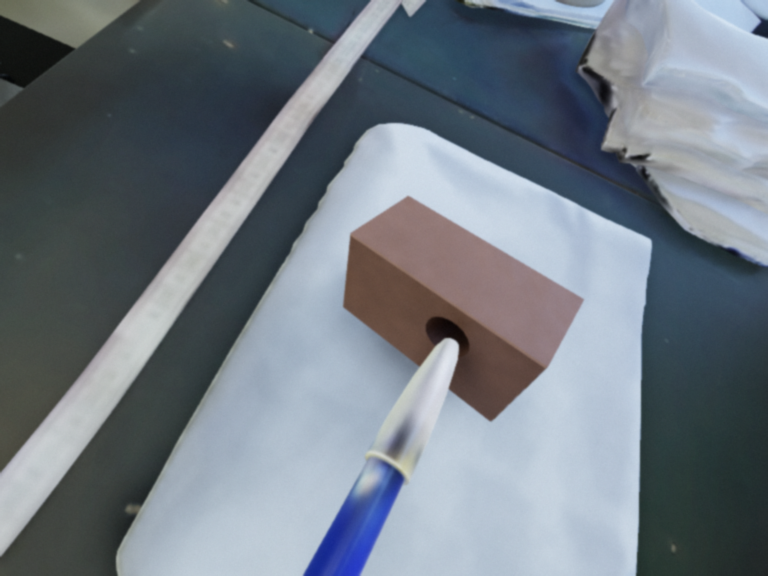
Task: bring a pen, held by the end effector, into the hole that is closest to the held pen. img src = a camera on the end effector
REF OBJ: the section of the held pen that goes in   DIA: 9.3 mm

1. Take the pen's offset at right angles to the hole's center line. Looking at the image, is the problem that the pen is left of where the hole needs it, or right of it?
It's right of it.

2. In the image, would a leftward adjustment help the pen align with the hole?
Yes

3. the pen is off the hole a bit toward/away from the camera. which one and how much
toward, 4.1 mm

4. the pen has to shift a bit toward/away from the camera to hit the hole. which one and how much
away, 4.1 mm

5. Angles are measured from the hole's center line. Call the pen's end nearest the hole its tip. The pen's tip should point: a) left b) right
b
